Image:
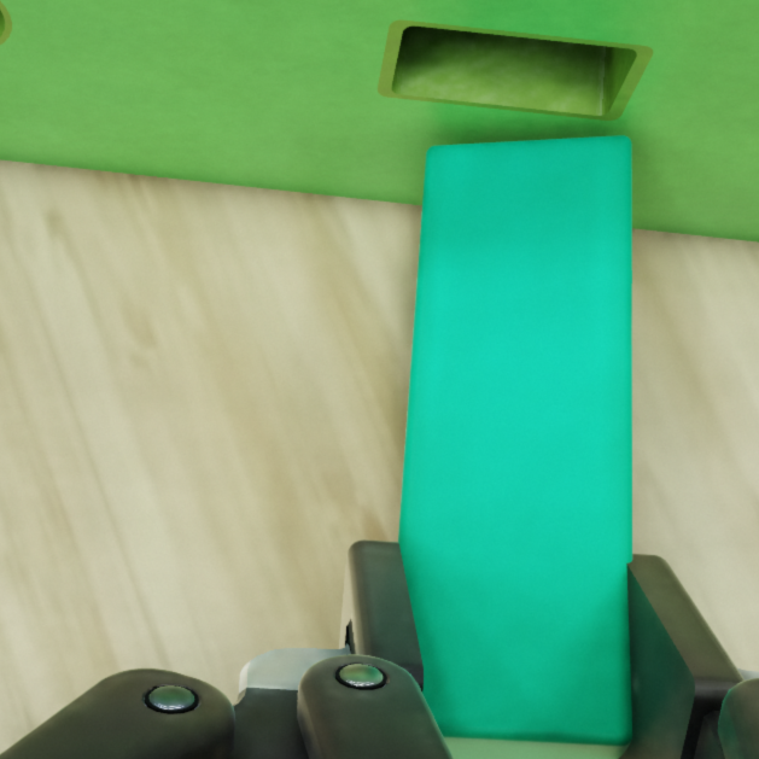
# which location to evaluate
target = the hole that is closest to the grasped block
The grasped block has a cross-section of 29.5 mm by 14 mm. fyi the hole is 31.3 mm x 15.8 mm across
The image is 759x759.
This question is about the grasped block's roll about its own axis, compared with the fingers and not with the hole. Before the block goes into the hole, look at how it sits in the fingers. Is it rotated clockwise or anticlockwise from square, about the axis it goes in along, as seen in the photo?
It's rotated anticlockwise from square.
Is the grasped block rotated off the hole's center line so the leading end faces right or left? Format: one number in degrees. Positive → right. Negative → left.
-1
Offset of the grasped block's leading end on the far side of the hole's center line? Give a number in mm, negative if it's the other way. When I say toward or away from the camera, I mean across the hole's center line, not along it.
18.6
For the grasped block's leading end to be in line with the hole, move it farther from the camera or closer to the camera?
Closer
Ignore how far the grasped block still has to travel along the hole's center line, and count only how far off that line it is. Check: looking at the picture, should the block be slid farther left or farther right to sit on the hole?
Farther left
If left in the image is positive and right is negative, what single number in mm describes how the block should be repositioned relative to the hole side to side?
+3.6 mm
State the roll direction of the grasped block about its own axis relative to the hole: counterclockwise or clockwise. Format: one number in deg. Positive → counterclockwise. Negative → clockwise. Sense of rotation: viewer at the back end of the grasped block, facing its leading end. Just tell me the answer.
14
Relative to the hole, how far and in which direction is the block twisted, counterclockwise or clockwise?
It's twisted 14° counterclockwise.
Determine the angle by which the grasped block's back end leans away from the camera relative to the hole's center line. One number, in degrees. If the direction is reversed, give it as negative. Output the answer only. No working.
-9
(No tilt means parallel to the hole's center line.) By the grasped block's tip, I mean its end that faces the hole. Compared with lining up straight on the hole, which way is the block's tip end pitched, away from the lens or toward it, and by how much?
Away from the lens, 9°
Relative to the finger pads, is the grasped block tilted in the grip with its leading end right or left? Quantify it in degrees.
Right, 3°
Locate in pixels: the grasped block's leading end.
(527, 168)
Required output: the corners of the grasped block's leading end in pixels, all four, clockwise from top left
(425, 142), (632, 130), (627, 193), (433, 202)
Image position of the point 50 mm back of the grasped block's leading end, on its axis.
(517, 463)
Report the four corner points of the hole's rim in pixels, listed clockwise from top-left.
(404, 24), (639, 49), (606, 116), (390, 93)
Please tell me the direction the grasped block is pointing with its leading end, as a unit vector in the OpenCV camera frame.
[0.11, -0.92, 0.38]
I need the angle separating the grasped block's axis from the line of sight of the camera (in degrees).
50°
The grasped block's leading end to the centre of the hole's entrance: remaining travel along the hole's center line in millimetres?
3.6 mm
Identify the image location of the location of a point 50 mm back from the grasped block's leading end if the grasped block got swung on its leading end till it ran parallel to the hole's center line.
(505, 485)
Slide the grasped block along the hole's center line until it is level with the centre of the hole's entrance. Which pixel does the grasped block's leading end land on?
(529, 146)
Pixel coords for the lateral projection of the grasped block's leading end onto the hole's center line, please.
(507, 96)
